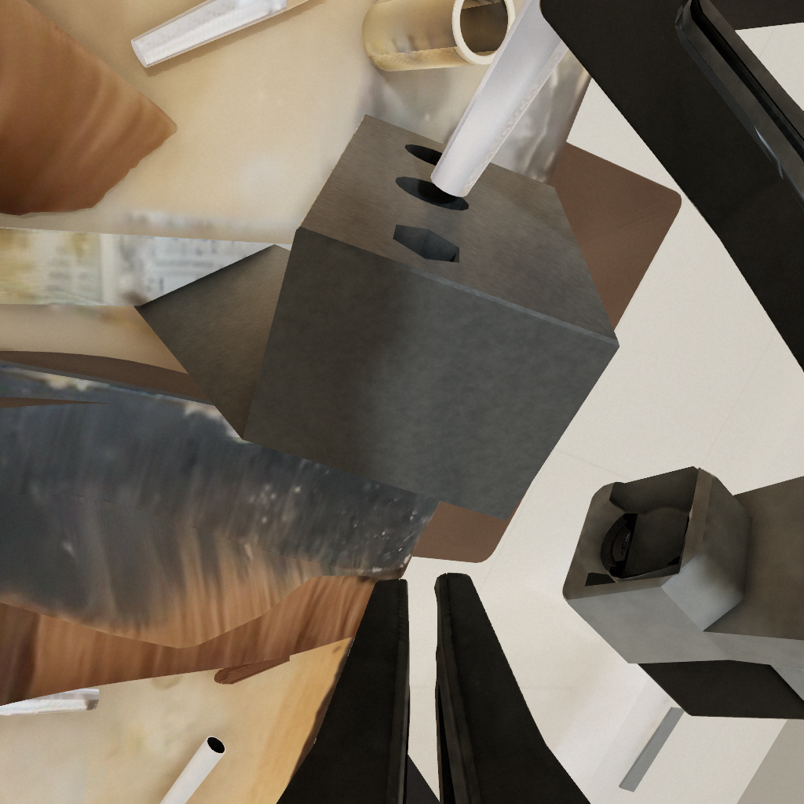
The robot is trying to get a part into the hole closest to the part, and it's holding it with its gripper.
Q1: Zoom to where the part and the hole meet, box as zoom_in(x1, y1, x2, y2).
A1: zoom_in(280, 0, 570, 290)
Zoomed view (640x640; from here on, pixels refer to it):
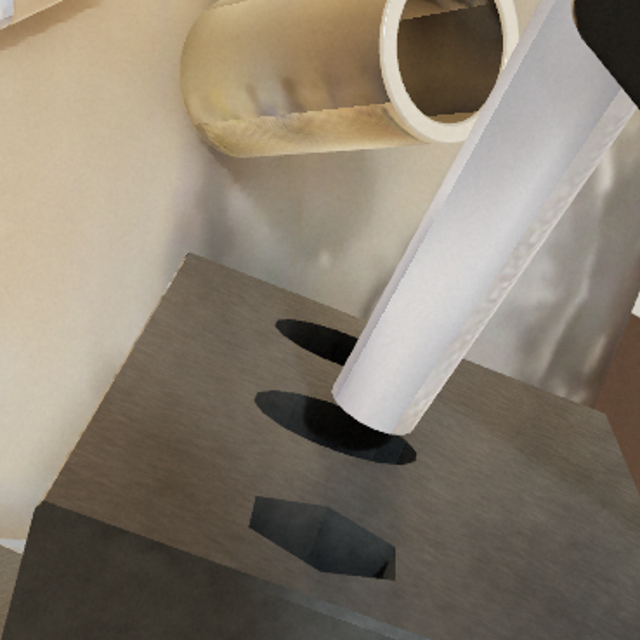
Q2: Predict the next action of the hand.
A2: Swing the part's back end 9.0 degrees to the left and 17.4 degrees further from the camera, pivoting on its leading end. Shift the part 1.9 mm to the left. Then slide it straight in.
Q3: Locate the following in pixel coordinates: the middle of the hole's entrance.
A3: [336, 427]
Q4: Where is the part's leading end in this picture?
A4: [371, 409]
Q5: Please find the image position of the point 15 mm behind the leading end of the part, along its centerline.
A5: [484, 227]
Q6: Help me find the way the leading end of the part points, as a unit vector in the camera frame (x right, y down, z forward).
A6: [-0.41, 0.50, 0.76]
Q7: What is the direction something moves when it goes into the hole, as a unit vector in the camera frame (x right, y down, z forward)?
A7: [-0.33, 0.76, 0.56]
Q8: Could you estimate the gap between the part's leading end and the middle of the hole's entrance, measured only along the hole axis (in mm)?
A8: 2.3
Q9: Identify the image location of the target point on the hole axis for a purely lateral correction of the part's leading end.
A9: [348, 396]
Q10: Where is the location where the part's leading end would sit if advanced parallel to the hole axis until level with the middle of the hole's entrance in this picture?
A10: [359, 440]
